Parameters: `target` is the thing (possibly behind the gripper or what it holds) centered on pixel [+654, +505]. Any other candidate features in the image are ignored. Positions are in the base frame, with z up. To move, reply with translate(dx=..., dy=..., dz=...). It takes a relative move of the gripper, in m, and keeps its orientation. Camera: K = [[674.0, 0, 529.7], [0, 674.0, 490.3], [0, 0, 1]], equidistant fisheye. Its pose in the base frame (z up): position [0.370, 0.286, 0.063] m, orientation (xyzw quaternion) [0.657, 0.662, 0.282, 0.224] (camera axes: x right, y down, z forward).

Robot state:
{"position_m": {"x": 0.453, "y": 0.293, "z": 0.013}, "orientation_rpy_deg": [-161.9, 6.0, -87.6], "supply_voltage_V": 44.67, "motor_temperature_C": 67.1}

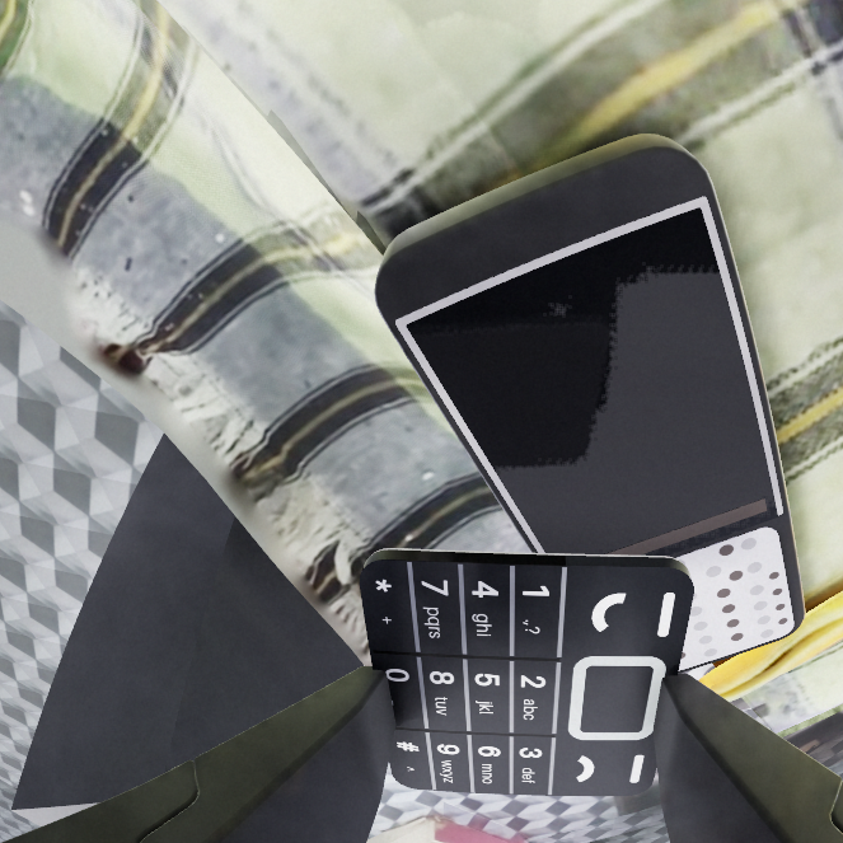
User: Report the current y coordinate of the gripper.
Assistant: 0.293
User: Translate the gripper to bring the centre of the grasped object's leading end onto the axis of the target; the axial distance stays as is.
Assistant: translate(dx=-0.002, dy=0.026, dz=0.000)
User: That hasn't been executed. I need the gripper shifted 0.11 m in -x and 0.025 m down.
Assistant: translate(dx=-0.110, dy=0.000, dz=-0.025)
